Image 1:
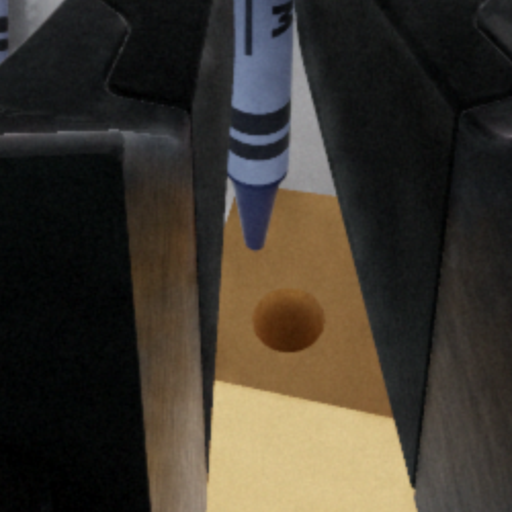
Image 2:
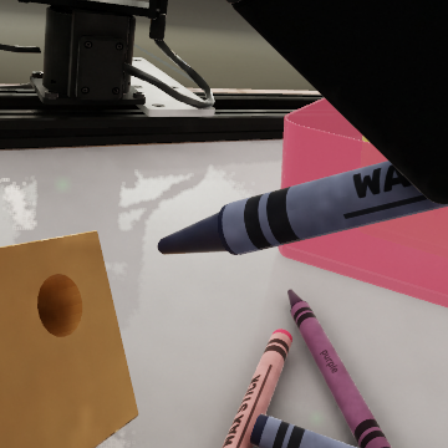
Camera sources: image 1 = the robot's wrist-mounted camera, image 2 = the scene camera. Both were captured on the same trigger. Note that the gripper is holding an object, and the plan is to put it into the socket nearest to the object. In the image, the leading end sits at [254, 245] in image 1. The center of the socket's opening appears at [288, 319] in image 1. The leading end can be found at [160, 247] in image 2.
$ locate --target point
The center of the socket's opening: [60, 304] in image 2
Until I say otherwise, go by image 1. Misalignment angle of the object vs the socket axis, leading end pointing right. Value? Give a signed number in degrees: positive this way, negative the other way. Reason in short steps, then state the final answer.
Leading end at [254, 245]
30 mm back along its center line: [257, 59]
If it were straight, that would be at [224, 63]
The difference has a component of 32.8 px right
At about 8.46 px/mm, that's 32.8 / 8.46 = 3.9 mm
Its tail end leans asin(3.9 / 30) = 7° that way, so its leading end points left
Final answer: -7

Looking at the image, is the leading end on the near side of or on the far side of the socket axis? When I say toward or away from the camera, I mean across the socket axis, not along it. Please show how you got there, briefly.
Image 1: leading end at [254, 245], socket at [288, 319]
Image 2: leading end at [160, 247], socket at [60, 304]
Let g be the gap along the axis, d the offset away from image 1's camera, and s the offset to the right in image 1
s ≈ -2.9 mm
In image 1 it looks 8.9 mm out along the axis: 0.61 g + 0.79 d + 0.01 s = 8.9
In image 2 it looks -4.2 mm across the axis (down is positive): 0.93 d + 0.38 s = -4.2
Solving: g = 19.0 mm, d = -3.3 mm
Final answer: Near side
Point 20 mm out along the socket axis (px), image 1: [272, 216]
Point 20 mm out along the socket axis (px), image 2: [167, 272]
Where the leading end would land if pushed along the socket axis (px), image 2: [62, 278]
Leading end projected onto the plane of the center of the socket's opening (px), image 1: [271, 343]
